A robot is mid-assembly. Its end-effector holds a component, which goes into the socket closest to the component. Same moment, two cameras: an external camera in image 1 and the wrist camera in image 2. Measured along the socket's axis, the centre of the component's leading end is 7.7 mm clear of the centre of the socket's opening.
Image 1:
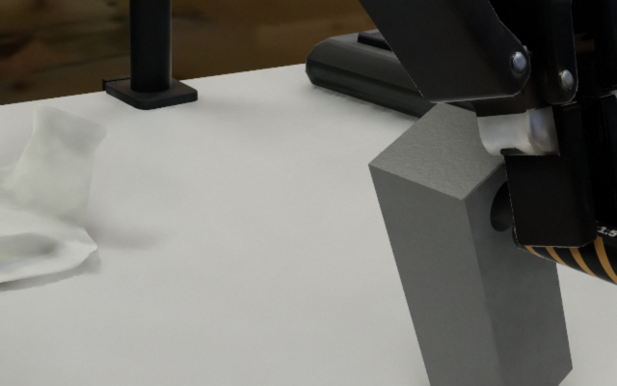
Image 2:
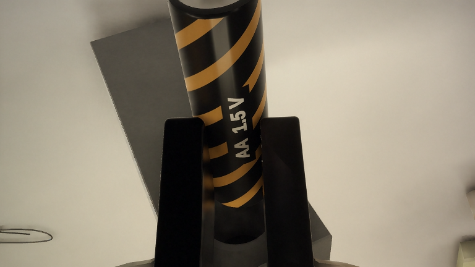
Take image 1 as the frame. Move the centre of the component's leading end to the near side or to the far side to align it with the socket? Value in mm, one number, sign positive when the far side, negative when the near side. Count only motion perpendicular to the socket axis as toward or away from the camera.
0

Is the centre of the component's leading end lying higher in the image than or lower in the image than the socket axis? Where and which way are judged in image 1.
lower

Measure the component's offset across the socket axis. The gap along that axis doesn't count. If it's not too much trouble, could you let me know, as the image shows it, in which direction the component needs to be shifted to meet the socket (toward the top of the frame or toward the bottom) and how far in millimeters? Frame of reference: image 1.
Toward the top of the frame, 3 mm
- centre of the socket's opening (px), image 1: x=507, y=204
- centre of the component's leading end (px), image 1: x=525, y=223
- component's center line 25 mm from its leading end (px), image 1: x=604, y=251
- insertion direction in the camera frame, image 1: [-0.69, -0.29, 0.66]
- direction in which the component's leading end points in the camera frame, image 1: [-0.70, -0.28, 0.66]
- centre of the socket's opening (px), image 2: x=236, y=213
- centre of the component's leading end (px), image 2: x=240, y=183
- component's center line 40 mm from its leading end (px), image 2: x=219, y=34
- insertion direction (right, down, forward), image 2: [0.08, 0.69, 0.72]
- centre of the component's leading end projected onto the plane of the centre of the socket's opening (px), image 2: x=242, y=203
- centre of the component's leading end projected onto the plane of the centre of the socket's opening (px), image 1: x=503, y=215
